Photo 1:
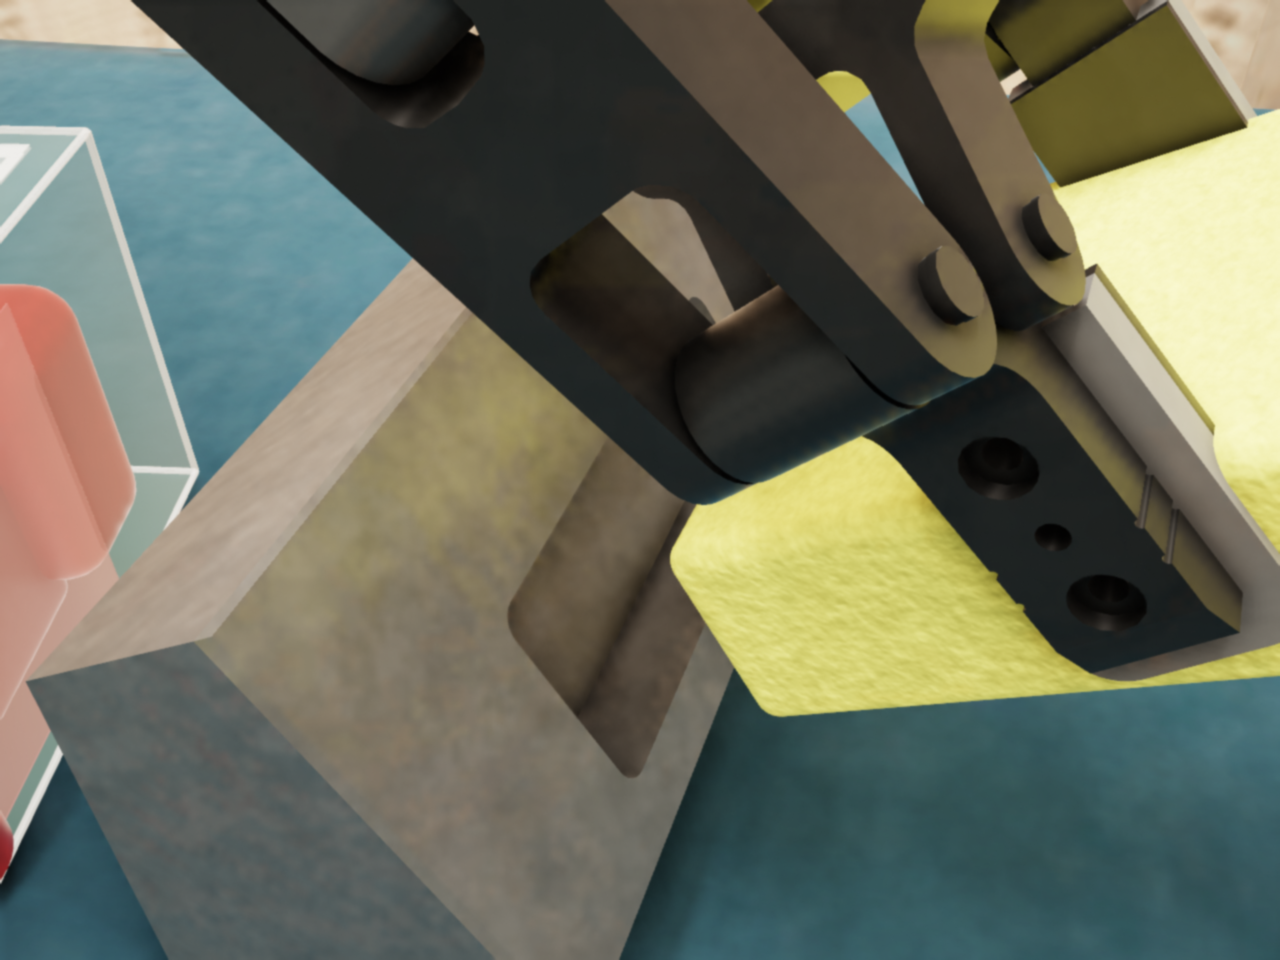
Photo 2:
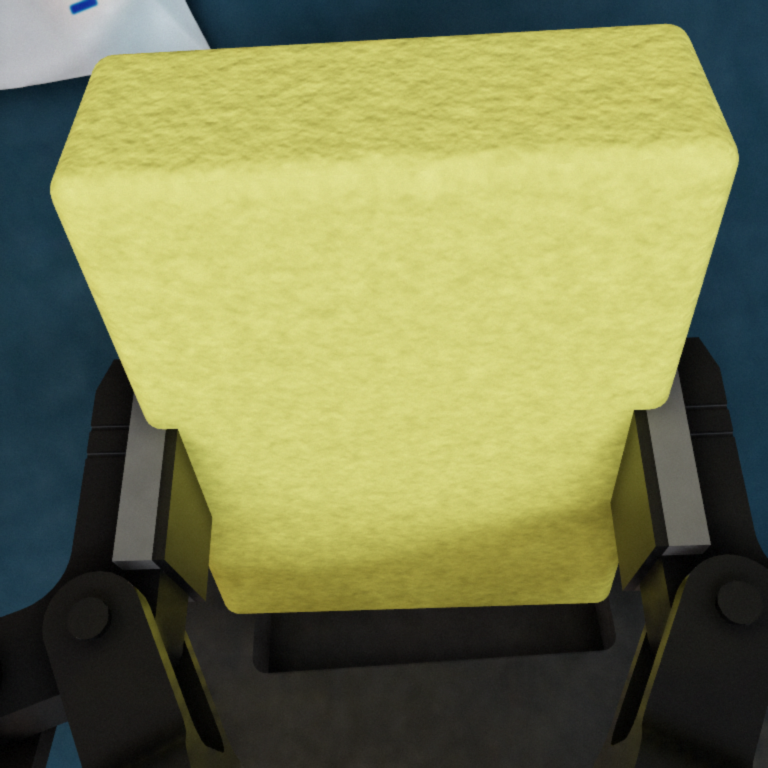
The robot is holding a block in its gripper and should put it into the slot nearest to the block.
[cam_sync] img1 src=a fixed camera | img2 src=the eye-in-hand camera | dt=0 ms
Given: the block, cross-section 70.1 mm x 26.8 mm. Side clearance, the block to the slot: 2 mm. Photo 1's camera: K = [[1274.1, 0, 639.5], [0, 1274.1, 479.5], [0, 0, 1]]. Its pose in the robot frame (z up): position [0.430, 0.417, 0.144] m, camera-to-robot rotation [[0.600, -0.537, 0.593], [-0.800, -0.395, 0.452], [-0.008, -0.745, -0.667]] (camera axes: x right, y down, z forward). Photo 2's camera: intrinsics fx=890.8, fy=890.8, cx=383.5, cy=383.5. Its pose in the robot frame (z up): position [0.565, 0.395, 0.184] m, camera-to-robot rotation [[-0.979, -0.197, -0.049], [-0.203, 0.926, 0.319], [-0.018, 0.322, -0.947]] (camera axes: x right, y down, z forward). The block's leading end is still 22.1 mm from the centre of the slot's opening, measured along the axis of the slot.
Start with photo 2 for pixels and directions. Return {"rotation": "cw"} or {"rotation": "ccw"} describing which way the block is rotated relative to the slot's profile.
{"rotation": "cw"}
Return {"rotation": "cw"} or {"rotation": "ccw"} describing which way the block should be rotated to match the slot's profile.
{"rotation": "ccw"}
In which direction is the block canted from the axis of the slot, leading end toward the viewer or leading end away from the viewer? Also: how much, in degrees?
toward, 1°
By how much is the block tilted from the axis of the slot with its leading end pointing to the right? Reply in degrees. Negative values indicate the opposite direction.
-2
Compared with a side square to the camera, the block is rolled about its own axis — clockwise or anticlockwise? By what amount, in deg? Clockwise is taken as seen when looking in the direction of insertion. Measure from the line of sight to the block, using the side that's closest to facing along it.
clockwise, 1°
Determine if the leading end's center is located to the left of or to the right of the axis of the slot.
left
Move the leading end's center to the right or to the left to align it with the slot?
right
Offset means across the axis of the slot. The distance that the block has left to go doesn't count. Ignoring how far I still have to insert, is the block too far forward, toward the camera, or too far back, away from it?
It's too far forward.
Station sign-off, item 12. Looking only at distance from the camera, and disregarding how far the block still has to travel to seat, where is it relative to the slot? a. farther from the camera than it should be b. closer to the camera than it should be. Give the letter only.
b
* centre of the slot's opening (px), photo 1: [668, 512]
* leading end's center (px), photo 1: [799, 462]
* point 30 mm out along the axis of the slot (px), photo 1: [854, 466]
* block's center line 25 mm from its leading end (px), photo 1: [976, 423]
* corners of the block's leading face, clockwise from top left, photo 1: [829, 252], [900, 392], [761, 723], [655, 561]
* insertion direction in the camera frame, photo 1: [-0.79, 0.21, 0.58]
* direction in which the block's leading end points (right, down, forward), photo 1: [-0.79, 0.18, 0.59]
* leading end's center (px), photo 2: [414, 548]
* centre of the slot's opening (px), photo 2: [428, 591]
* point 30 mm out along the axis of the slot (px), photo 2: [420, 519]
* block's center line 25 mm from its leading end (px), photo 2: [410, 475]
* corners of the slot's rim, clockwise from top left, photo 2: [259, 539], [591, 515], [619, 649], [251, 674]
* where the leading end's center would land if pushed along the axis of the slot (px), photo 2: [420, 599]
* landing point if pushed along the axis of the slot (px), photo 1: [666, 496]
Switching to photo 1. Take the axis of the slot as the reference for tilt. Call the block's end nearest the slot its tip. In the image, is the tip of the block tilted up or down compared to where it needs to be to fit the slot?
up
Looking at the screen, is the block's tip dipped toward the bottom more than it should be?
No
